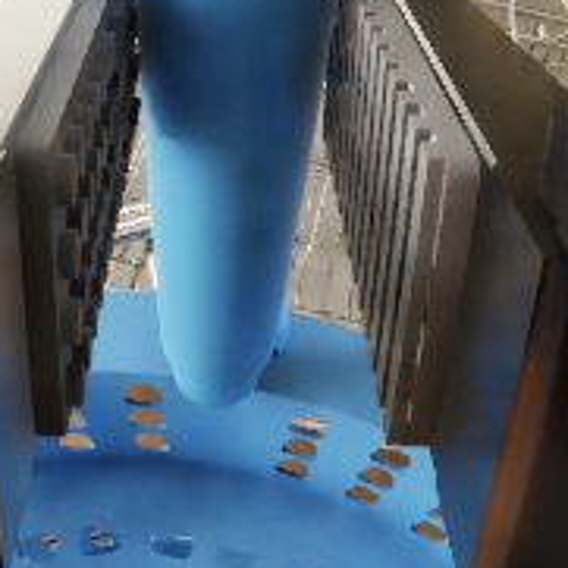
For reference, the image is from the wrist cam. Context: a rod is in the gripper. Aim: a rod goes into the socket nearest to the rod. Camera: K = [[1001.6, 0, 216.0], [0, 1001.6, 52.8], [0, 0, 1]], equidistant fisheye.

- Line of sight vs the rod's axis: 21 degrees
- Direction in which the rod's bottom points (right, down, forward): [-0.02, 0.62, 0.78]
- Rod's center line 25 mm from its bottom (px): [219, 319]

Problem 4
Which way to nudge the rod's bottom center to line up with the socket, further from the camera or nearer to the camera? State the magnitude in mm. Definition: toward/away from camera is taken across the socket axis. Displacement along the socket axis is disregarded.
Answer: Further, 10.1 mm

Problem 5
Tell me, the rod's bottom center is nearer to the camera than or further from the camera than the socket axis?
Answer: Nearer
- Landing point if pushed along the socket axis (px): [216, 372]
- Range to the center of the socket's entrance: 20.9 cm

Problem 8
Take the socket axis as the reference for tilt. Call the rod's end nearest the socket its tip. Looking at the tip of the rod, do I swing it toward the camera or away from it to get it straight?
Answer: Away

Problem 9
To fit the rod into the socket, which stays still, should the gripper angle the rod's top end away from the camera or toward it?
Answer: Angle the top end 5 degrees toward the camera.
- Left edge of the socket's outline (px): [192, 325]
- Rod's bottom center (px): [216, 368]

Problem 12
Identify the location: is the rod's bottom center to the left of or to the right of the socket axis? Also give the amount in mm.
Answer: Left, 4.5 mm

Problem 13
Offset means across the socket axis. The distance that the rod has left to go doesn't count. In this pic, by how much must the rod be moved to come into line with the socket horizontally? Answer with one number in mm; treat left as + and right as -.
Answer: -4.5 mm
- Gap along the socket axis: 3.2 mm
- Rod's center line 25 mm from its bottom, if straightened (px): [216, 331]
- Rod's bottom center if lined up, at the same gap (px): [240, 321]
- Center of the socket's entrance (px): [239, 326]
